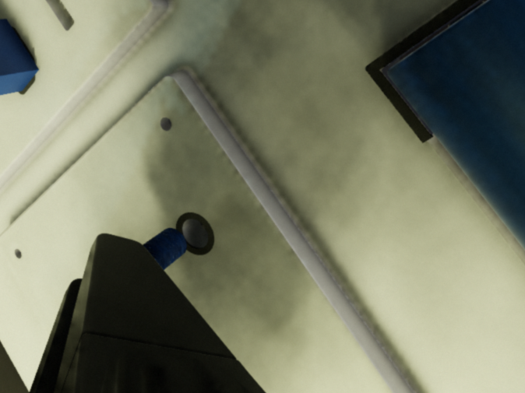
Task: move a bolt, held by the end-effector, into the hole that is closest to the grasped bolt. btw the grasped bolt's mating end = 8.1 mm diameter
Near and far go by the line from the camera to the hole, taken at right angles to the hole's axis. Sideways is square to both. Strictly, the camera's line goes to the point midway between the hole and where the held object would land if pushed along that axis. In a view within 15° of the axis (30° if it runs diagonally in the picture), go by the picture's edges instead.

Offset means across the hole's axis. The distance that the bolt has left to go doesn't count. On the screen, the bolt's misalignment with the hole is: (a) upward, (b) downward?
(a) upward

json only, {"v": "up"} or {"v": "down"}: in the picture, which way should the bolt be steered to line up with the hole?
{"v": "down"}

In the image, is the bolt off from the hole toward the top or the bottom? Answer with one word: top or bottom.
top
